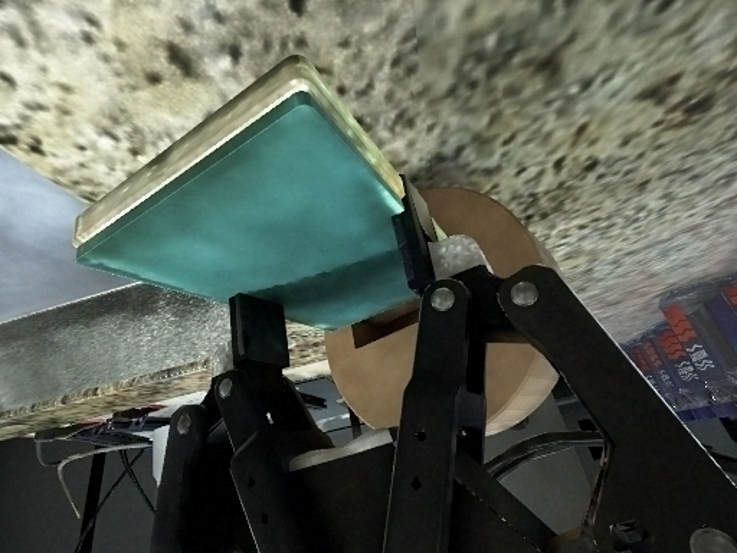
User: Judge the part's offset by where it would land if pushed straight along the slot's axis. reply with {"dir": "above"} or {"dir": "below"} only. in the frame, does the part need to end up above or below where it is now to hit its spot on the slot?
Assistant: {"dir": "below"}

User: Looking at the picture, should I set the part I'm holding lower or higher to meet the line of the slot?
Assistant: lower

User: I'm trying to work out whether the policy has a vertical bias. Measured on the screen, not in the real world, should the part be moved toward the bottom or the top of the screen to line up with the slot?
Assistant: Bottom

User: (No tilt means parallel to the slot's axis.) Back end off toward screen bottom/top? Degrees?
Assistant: Toward screen top, 4°

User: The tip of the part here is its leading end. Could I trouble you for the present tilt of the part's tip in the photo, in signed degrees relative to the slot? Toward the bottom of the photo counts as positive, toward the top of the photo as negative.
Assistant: +4°

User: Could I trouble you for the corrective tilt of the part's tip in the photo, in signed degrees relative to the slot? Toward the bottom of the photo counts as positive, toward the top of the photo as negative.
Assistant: -4°

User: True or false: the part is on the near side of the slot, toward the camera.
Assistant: False

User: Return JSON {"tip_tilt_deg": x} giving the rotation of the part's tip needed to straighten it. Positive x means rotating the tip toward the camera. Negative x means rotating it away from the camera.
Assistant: {"tip_tilt_deg": 11}

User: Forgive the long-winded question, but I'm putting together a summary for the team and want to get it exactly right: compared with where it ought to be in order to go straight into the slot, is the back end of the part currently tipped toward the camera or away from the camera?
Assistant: Toward

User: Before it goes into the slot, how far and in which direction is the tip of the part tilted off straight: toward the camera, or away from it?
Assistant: 11° away from the camera
